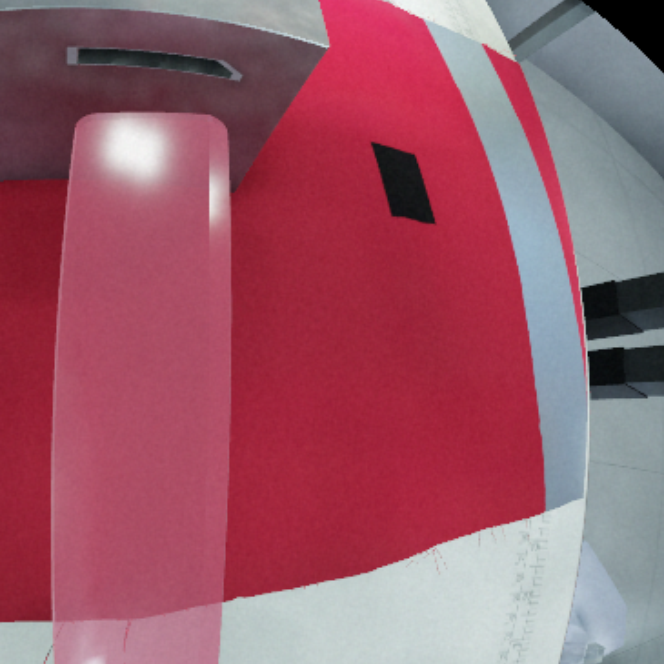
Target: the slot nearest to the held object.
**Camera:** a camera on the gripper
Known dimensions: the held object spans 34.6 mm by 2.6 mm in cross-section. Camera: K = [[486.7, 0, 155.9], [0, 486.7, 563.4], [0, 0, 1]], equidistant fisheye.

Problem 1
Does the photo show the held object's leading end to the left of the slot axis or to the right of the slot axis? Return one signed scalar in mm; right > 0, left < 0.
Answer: 0
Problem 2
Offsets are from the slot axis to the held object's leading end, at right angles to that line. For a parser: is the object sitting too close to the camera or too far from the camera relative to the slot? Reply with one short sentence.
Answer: It is too far from the camera.
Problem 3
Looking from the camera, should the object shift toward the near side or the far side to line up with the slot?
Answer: Near side
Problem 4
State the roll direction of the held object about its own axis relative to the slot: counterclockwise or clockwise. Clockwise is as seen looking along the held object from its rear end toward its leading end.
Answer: counterclockwise
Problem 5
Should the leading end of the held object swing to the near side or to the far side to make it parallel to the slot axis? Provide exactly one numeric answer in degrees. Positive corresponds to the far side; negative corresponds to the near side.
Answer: -1.3
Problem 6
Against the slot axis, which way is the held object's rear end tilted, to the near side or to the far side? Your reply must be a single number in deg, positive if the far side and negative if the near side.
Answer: -1.3
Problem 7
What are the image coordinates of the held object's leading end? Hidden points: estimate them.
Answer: [152, 115]
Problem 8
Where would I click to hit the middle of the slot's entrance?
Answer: [156, 60]
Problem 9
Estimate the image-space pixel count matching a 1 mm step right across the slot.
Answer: 4.2
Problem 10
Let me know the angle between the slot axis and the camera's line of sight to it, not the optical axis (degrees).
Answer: 42.2
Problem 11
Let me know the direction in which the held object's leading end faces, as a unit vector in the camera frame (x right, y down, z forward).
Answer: [0.03, -0.98, -0.18]
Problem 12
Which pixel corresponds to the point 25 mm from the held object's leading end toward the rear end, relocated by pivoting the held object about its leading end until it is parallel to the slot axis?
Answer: [148, 196]
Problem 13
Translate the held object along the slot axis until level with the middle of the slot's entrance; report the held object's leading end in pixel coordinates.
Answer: [154, 68]
